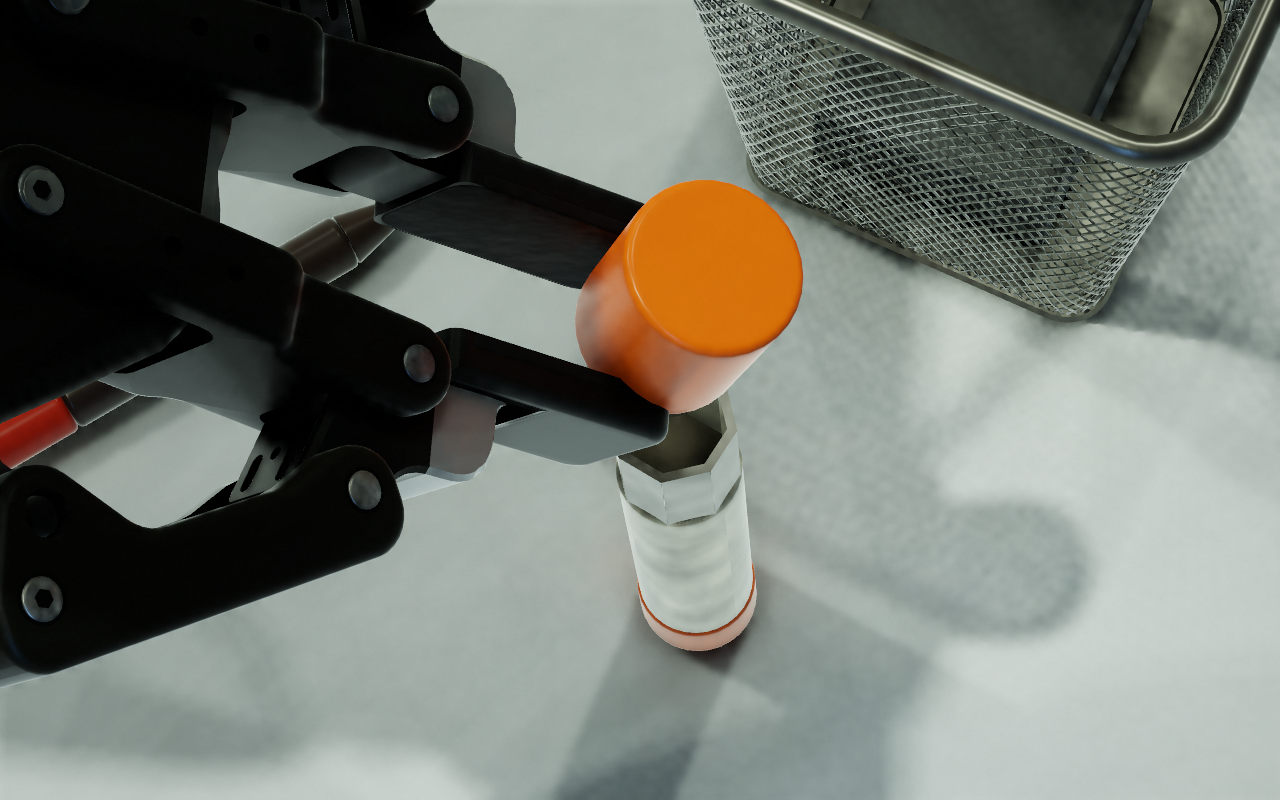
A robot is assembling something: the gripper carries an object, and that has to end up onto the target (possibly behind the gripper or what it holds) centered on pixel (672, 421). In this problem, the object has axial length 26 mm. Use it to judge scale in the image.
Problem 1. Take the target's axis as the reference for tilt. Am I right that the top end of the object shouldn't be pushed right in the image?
Yes

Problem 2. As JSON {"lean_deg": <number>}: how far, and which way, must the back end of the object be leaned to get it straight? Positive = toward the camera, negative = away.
{"lean_deg": -3.3}
